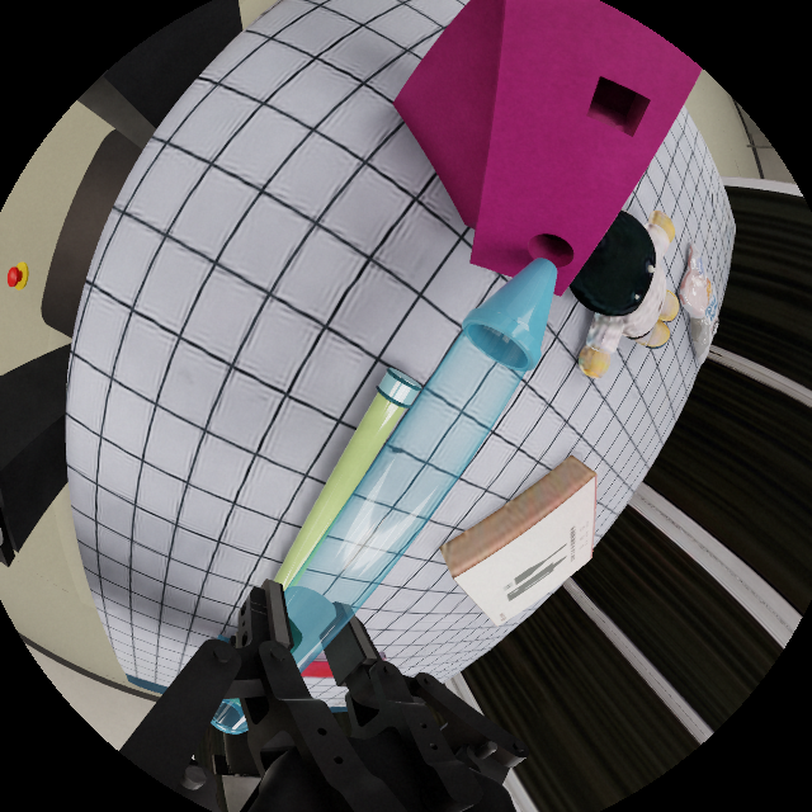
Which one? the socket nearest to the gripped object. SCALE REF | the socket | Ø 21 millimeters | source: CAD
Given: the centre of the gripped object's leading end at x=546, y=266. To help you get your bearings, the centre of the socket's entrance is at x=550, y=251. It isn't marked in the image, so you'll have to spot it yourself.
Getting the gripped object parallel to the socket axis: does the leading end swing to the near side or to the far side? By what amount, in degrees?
0°
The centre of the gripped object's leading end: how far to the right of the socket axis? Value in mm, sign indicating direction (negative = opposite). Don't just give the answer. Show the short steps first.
Leading end at x=546, y=266, socket at x=550, y=251
Gap along the axis ≈ 6.3 mm
Pushed straight in, it lands at x=548, y=256
Its miss has a component of 1.5 px left
Scale that way ≈ 2.24 px/mm
Offset = 1.5 / 2.24 = 0.7 mm
So: -0.7
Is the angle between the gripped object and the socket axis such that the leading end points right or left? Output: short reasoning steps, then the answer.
Leading end at x=546, y=266
50 mm back along its center line: x=492, y=354
If it were straight, that would be at x=521, y=366
The difference has a component of 31.2 px left
At about 2.65 px/mm, that's 31.2 / 2.65 = 11.8 mm
Its tail end leans asin(11.8 / 50) = 14° that way, so its leading end points right
So: right
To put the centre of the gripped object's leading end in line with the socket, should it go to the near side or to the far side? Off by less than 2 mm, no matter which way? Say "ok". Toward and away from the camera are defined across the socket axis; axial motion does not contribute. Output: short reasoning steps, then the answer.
Leading end at x=546, y=266, socket at x=550, y=251
Gap along the axis ≈ 6.3 mm
Pushed straight in, it lands at x=548, y=256
Its miss has a component of 5.6 px to the far side
Scale that way ≈ 1.48 px/mm
Offset = 5.6 / 1.48 = 3.8 mm
So: near side
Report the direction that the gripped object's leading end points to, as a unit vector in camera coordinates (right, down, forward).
[0.56, -0.82, 0.06]
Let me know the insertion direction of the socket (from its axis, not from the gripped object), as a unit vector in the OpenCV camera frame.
[0.36, -0.92, 0.14]
